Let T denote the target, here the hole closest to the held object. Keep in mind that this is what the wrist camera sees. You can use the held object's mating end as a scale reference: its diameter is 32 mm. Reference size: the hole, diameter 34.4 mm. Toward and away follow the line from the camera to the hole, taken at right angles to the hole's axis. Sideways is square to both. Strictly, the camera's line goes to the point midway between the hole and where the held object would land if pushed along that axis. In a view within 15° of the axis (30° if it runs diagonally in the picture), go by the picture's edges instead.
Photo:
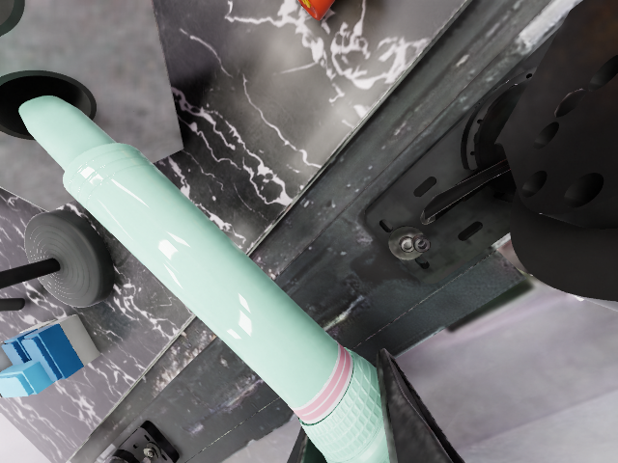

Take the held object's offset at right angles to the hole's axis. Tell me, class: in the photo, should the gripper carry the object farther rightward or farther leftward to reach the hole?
It should carry it farther rightward.
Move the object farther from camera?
Yes
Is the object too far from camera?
No
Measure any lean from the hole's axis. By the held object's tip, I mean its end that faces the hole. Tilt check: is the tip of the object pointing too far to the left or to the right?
left
